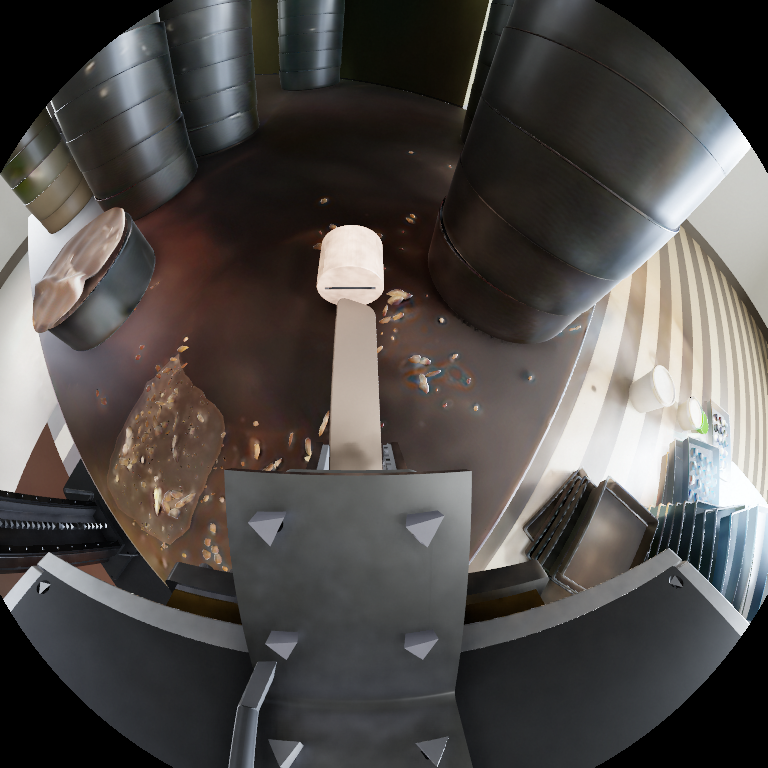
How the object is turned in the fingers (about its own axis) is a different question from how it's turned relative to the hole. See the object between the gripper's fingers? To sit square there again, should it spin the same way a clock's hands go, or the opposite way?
It should spin the opposite way to a clock's hands, by 27°.
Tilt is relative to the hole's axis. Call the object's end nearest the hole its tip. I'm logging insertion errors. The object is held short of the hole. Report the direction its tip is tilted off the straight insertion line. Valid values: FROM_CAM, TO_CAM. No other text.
FROM_CAM
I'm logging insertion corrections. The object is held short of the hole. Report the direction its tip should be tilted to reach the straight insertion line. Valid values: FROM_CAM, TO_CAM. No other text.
TO_CAM
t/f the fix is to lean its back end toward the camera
false
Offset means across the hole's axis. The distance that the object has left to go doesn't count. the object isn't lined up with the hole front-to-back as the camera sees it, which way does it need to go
forward, toward the camera
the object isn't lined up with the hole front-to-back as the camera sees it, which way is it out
back, away from the camera
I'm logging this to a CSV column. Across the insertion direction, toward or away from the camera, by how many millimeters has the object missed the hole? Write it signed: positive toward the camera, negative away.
-2.6
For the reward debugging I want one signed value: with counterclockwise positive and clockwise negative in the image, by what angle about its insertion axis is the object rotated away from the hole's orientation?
-27°
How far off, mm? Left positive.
-4.8 mm
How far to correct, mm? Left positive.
4.8 mm
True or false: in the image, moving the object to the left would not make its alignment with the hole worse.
True
